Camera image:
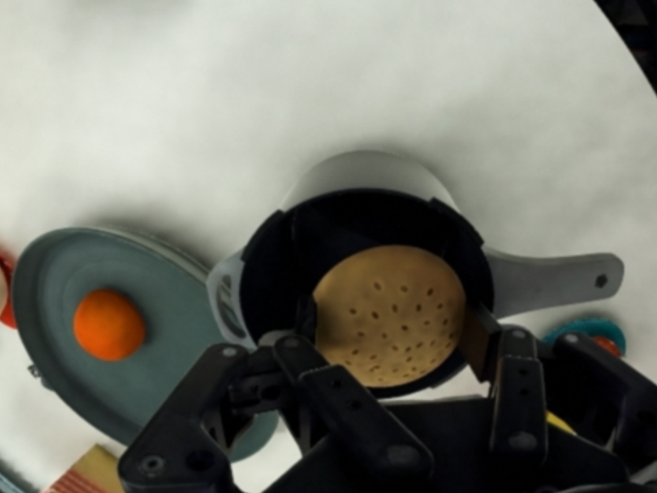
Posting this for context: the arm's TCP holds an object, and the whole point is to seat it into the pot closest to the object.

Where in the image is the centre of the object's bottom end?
[386, 315]
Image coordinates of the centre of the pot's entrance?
[365, 312]
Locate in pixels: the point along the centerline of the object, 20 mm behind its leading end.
[392, 346]
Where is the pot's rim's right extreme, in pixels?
[489, 311]
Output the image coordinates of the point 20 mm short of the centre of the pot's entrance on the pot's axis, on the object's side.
[364, 342]
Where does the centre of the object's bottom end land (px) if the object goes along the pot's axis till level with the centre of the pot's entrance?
[386, 309]
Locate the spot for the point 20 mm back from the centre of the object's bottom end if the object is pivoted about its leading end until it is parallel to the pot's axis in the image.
[387, 345]
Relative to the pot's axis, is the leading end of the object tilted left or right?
left
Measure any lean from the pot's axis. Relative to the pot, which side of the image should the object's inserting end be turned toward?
Right
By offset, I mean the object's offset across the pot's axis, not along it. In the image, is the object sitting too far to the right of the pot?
Yes
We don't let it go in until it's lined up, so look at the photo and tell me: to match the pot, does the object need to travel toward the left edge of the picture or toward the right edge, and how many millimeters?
Toward the left edge, 9 mm
